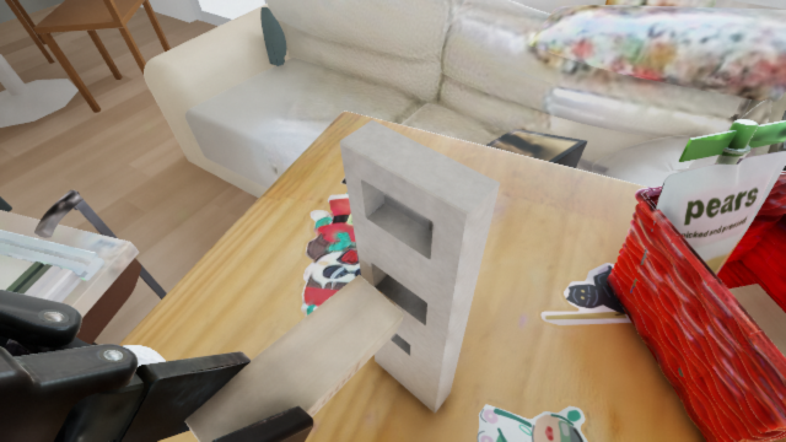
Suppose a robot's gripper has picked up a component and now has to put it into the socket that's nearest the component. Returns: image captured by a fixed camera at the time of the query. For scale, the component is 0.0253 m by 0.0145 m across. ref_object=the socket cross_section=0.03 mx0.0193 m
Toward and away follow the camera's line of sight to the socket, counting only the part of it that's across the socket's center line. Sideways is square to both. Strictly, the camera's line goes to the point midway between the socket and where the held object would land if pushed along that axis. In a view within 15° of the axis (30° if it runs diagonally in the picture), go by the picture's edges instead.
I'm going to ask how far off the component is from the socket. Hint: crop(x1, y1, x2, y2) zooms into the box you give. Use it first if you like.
crop(170, 142, 470, 442)
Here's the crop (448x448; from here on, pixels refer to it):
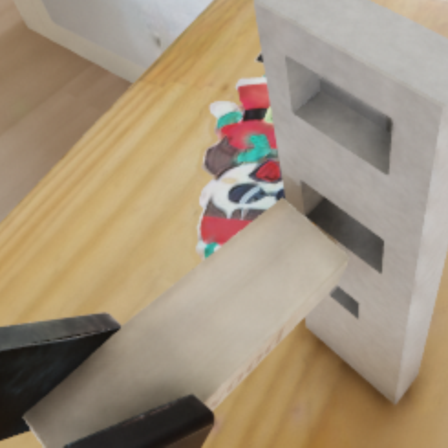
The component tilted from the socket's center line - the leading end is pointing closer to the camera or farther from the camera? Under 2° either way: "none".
farther
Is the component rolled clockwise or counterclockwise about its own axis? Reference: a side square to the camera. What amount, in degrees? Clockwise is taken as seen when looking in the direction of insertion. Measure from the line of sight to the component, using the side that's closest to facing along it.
counterclockwise, 15°
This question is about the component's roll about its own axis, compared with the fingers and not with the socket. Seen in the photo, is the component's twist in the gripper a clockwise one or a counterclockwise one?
It's a clockwise twist.
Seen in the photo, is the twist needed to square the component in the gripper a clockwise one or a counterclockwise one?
It's a counterclockwise twist.
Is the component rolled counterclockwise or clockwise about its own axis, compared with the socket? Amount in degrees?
clockwise, 9°
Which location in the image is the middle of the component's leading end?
[311, 239]
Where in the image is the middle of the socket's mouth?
[341, 227]
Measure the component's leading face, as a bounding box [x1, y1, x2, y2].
[275, 196, 351, 282]
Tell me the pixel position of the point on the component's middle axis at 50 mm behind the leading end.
[164, 371]
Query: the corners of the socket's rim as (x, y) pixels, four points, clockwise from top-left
[300, 179], [384, 240], [381, 274], [304, 216]
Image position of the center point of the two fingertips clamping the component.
[139, 399]
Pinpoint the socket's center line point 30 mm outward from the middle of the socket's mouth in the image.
[265, 304]
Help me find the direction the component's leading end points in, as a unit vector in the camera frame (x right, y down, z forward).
[0.64, -0.47, 0.61]
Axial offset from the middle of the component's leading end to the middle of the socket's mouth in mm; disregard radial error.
8.4 mm
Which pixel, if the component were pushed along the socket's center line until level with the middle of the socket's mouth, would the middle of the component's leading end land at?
[331, 219]
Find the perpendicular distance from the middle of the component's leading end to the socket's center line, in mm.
3.7 mm
